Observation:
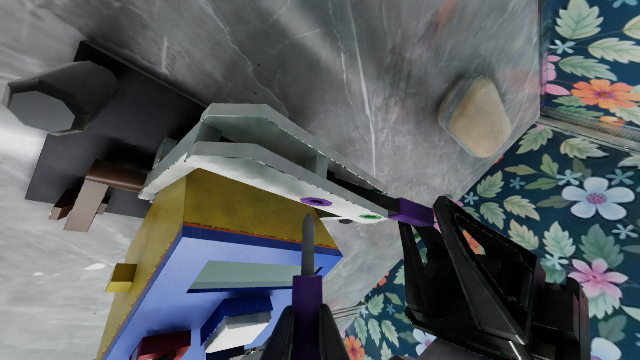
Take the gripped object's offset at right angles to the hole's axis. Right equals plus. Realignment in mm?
3.2 mm

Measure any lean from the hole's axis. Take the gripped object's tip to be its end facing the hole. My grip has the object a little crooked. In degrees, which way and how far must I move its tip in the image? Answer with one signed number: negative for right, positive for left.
-7°
